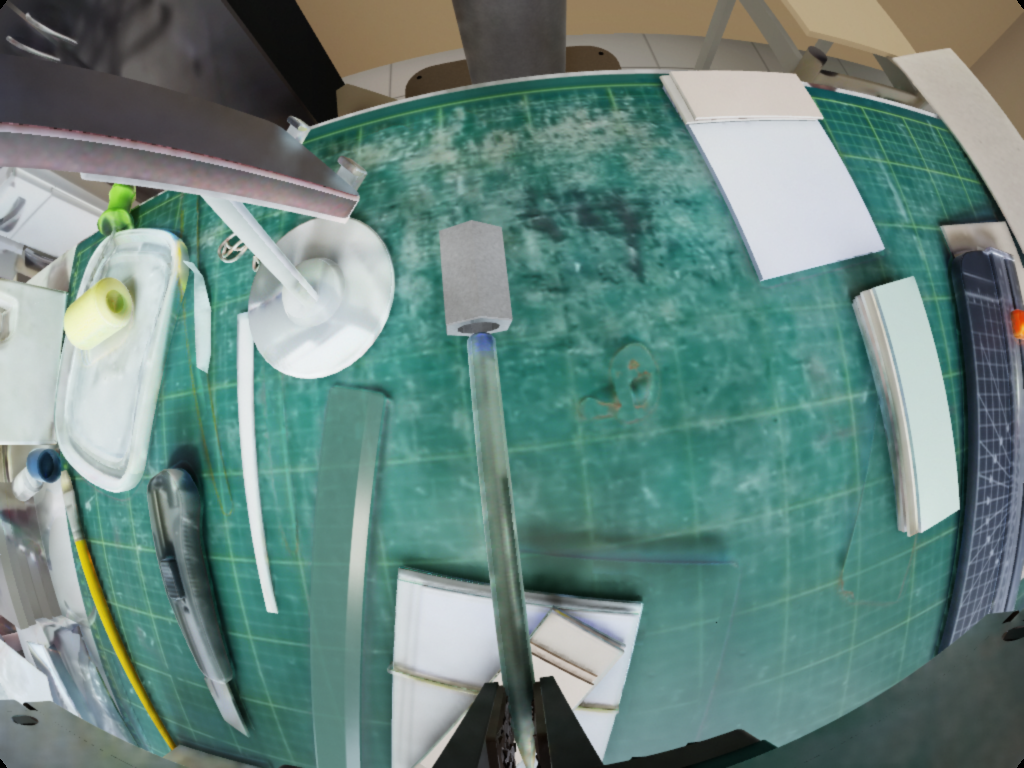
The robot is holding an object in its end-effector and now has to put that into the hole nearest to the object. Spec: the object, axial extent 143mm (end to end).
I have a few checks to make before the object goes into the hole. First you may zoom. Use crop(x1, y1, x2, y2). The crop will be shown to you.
crop(390, 280, 570, 460)
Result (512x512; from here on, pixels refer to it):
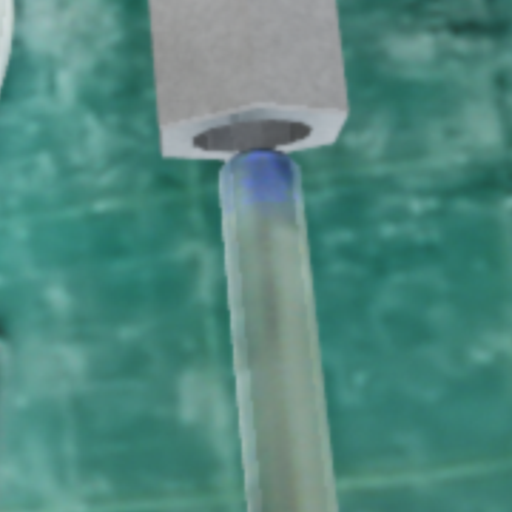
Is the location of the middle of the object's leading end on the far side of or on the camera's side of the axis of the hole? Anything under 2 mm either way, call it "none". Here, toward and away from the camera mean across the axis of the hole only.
camera's side
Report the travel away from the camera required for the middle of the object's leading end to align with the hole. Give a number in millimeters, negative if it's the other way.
9.9
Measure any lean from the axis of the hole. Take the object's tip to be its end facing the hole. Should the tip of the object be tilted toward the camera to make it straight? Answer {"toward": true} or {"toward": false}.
{"toward": true}
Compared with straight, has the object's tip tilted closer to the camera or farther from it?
Farther from the camera.
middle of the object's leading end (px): [258, 162]
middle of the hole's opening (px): [251, 136]
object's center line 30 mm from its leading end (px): [282, 412]
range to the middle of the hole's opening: 15.6 cm
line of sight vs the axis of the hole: 76°
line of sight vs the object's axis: 63°
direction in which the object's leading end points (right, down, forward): [-0.11, -0.93, 0.35]
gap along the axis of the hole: 5.8 mm
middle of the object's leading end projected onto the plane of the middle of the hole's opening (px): [253, 115]
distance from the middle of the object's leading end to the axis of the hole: 10.0 mm
